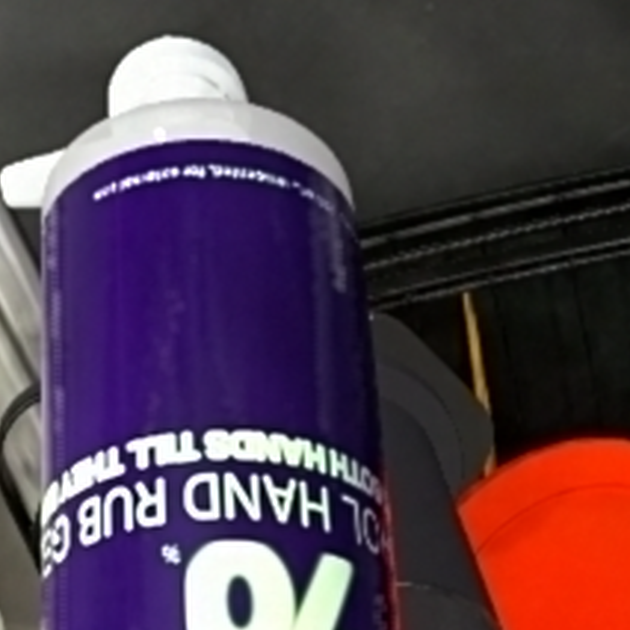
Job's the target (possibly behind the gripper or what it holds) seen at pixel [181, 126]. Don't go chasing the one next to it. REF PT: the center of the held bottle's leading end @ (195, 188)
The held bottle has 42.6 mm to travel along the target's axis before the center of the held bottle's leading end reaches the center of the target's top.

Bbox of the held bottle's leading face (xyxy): [52, 90, 338, 271]
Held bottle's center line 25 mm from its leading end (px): (204, 315)
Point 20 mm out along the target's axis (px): (187, 151)
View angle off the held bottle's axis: 49°
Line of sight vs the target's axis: 13°
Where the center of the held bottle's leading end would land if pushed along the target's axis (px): (183, 129)
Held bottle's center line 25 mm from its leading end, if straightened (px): (205, 235)
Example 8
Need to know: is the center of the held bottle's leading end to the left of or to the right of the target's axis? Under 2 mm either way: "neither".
neither
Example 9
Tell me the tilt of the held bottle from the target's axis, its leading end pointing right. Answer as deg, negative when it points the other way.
-3
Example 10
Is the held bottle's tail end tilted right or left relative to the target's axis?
Right
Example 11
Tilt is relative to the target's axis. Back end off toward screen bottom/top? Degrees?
Toward screen bottom, 33°
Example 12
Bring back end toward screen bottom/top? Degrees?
Toward screen top, 33°
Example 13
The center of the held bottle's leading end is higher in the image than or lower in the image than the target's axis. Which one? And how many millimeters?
1 mm lower
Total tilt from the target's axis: 33°
